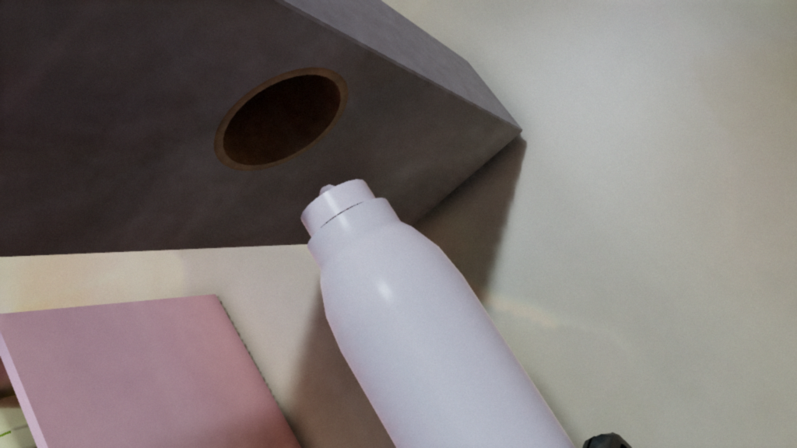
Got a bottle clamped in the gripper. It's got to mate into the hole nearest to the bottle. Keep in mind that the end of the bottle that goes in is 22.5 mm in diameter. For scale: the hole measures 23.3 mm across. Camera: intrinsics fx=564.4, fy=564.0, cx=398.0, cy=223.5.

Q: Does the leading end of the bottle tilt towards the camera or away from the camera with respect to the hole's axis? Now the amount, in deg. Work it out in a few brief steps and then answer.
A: If it were straight, the bottle would be seen about 66° from end-on
It's seen about 70° from end-on
Its tail end leans 70 - 66 = 4° away from the camera, so its leading end points towards the camera
=> Towards, 4 degrees
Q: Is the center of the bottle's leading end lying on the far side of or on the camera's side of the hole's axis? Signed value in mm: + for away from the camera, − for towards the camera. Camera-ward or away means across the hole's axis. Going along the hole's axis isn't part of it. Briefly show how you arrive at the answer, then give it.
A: Leading end at (324, 186), hole at (284, 122)
Gap along the axis ≈ 14.8 mm
Pushed straight in, it lands at (283, 122)
Its miss has a component of 0.5 px towards the camera
Scale that way ≈ 3.02 px/mm
Offset = 0.5 / 3.02 = 0.2 mm
=> -0.2
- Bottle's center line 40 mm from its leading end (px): (451, 393)
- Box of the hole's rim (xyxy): [223, 74, 340, 164]
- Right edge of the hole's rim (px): (339, 89)
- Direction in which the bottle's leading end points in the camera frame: [-0.53, -0.82, 0.23]
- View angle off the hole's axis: 58 degrees
